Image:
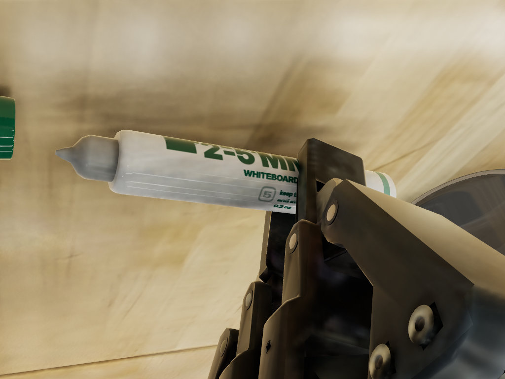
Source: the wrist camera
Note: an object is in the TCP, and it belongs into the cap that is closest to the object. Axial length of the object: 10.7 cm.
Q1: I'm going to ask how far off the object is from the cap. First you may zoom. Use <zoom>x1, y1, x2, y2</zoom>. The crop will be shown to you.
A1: <zoom>0, 79, 300, 379</zoom>
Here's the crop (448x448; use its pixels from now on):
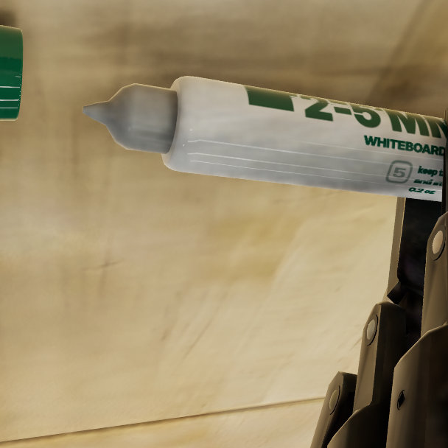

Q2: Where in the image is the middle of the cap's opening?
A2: (19, 74)

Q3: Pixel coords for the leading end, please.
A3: (82, 109)

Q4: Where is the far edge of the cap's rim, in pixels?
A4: (16, 75)

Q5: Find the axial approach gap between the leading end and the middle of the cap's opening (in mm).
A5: 10

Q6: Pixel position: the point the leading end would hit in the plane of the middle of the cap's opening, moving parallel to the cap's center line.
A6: (17, 105)

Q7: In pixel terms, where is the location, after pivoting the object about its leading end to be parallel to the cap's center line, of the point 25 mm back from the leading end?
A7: (223, 119)

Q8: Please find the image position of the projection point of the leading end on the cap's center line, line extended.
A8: (85, 80)

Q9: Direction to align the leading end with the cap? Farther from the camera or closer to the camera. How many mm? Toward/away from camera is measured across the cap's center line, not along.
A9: Hard to tell from this view: somewhere between 4 mm closer and 6 mm farther. I'd look again from closer, or from another side.

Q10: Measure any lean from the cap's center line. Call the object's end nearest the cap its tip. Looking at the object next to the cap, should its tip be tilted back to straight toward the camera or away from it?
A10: Its tip should be tilted back toward the camera.

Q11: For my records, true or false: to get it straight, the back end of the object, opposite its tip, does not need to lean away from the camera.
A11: False
